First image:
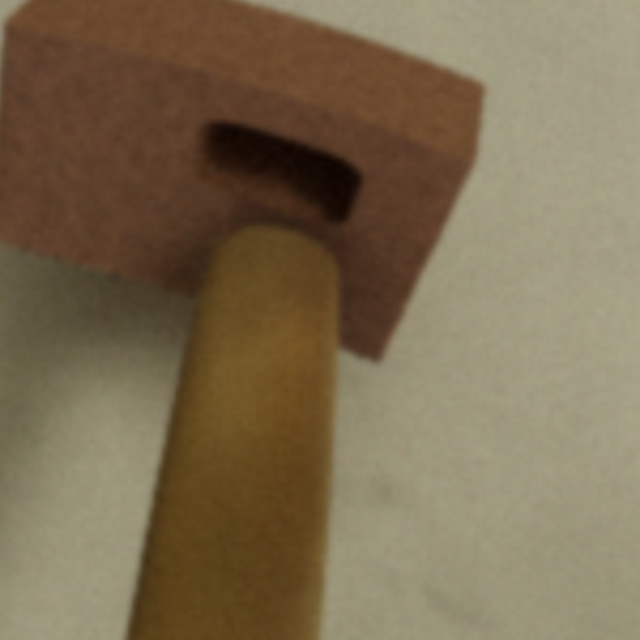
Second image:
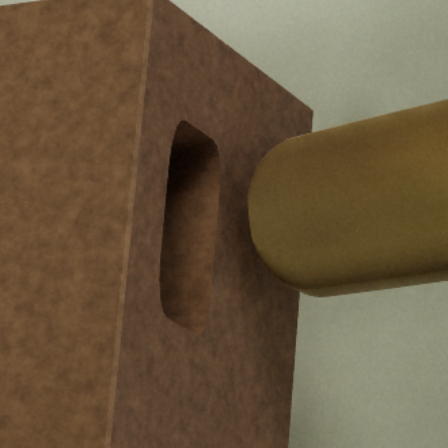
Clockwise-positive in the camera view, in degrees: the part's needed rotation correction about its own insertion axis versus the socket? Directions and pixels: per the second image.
8°
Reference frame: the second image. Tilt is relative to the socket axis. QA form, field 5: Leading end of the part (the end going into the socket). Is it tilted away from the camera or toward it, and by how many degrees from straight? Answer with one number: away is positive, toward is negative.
-8°
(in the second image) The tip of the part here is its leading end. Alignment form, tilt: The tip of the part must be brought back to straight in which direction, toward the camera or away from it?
The tip must be brought back 8° away from the camera.
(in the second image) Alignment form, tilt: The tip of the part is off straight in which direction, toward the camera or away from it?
The tip is off straight by 8° toward the camera.
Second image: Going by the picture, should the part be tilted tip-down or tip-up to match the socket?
tip-up
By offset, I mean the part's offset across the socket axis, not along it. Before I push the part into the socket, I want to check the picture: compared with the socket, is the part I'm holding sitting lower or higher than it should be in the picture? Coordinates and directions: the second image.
lower
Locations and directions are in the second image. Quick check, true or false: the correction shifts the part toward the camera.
True
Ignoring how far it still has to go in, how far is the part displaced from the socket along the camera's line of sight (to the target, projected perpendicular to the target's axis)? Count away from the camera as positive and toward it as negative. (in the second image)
+12.9 mm
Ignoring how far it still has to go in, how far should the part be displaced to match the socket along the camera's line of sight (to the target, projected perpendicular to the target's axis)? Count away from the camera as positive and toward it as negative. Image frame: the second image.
-12.9 mm
